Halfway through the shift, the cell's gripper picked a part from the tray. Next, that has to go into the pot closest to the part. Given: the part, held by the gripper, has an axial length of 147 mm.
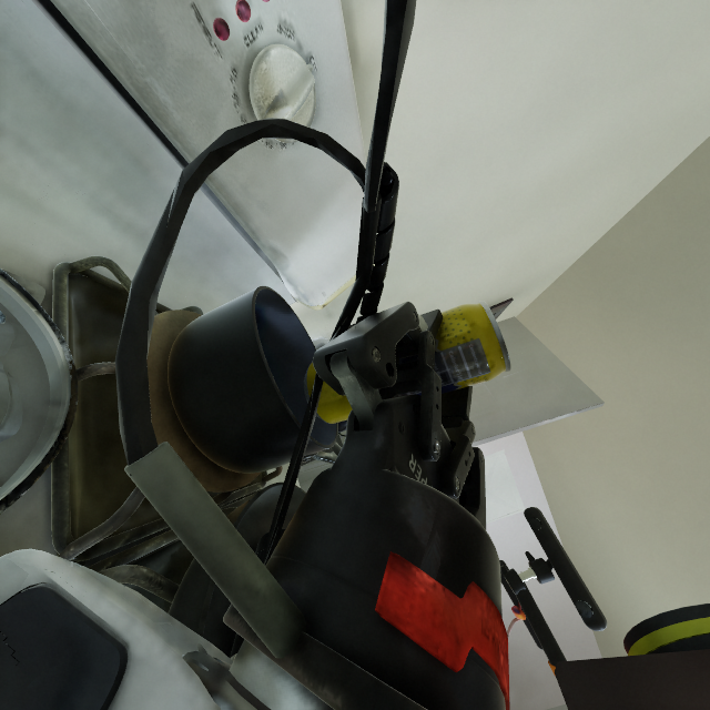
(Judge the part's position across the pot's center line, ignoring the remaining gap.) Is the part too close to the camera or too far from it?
Too close
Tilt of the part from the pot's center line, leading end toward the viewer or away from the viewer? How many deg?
away, 15.4°
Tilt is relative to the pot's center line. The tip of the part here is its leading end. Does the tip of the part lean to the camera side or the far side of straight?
It leans to the far side, by 15.4°.
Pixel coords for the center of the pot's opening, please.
(303,364)
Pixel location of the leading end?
(319,393)
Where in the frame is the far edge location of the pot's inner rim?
(321,361)
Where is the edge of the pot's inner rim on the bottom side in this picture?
(335,439)
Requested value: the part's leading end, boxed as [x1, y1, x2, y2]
[302, 367, 333, 420]
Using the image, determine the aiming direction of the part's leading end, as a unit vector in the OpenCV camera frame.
[-0.88, 0.33, 0.35]
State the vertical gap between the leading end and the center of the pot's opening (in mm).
11 mm
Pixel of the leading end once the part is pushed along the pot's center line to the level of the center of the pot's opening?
(308,397)
